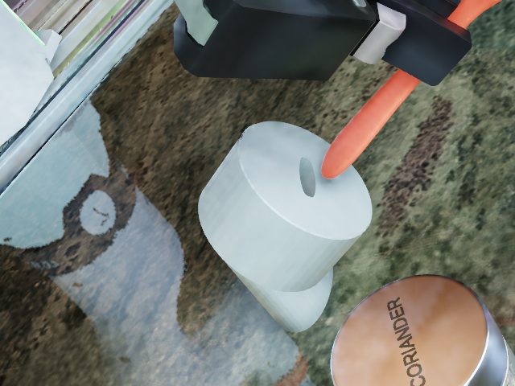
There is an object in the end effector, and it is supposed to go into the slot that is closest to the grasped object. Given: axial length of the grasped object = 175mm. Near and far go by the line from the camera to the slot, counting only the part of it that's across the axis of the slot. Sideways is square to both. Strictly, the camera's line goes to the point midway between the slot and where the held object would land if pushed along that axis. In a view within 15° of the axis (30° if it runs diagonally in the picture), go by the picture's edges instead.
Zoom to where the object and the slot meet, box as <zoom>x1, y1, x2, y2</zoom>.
<zoom>270, 40, 460, 230</zoom>
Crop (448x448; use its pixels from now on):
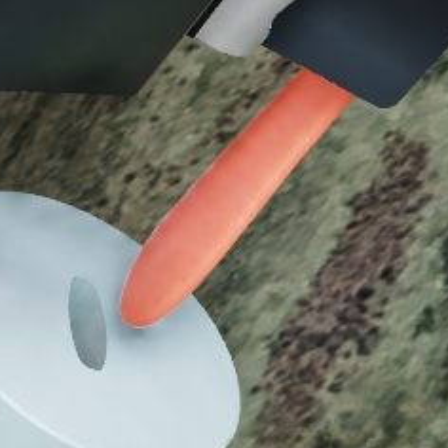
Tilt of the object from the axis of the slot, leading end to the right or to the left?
left
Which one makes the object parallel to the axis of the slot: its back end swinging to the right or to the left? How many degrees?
left, 3°
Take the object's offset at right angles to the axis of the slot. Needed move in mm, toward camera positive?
2.5 mm
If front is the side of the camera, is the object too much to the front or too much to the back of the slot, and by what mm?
Too much to the back, 2.5 mm.
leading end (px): (122, 314)
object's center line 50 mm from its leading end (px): (302, 112)
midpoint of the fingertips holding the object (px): (419, 8)
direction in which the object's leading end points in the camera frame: [-0.52, 0.62, 0.59]
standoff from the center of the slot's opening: 4.2 mm
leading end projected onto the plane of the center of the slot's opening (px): (110, 330)
